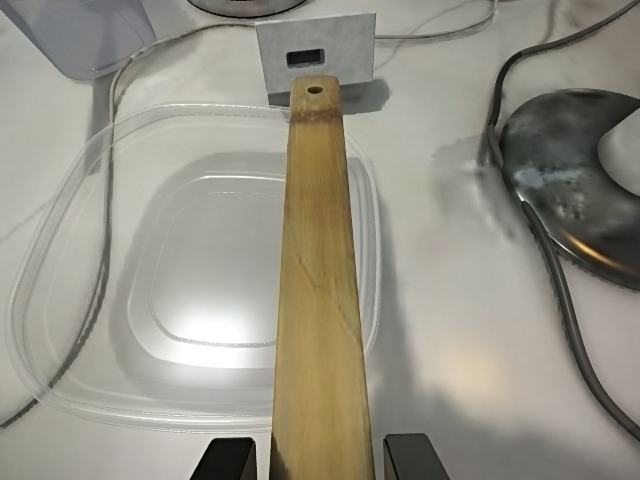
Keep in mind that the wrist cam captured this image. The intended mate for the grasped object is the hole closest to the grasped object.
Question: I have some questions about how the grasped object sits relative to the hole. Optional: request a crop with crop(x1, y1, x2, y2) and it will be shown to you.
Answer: crop(220, 20, 380, 180)
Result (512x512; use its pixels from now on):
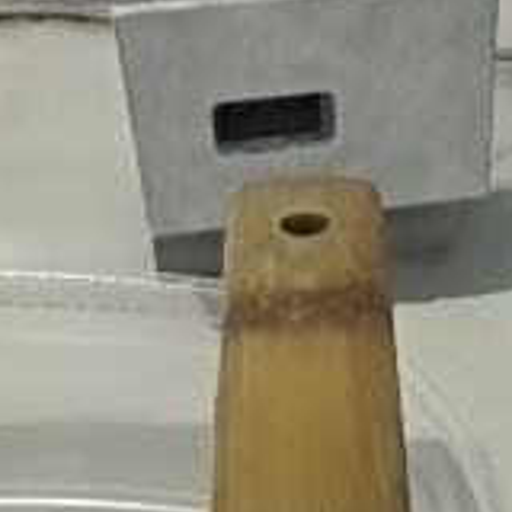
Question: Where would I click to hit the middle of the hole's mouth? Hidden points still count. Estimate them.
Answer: (274, 124)
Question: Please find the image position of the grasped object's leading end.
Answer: (304, 195)
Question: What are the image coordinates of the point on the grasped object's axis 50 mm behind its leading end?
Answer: (306, 362)
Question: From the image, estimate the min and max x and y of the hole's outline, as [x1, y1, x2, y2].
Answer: [210, 90, 336, 158]
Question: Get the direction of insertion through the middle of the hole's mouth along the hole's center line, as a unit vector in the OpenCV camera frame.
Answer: [-0.19, -0.65, 0.74]
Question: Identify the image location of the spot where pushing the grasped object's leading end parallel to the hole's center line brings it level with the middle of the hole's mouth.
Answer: (259, 137)
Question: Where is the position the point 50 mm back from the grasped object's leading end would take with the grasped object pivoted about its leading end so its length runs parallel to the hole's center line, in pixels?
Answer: (371, 281)
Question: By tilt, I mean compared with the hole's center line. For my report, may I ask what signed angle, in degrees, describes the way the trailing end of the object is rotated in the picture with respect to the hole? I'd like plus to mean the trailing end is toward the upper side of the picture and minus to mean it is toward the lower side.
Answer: -11.9°
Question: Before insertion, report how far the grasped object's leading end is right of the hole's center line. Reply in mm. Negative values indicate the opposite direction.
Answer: -3.6
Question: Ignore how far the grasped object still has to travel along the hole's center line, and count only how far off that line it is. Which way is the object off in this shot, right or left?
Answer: It's off to the left.
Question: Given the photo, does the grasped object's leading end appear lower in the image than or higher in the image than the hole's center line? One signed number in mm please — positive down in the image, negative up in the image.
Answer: 2.2
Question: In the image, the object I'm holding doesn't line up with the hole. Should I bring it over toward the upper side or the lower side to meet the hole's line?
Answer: upper
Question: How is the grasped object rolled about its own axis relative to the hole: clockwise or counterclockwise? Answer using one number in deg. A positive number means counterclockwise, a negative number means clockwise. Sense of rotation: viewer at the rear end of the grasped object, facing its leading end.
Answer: -0.9
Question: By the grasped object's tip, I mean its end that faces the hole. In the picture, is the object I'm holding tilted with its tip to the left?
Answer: No
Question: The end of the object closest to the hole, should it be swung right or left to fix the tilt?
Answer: It should be swung left.
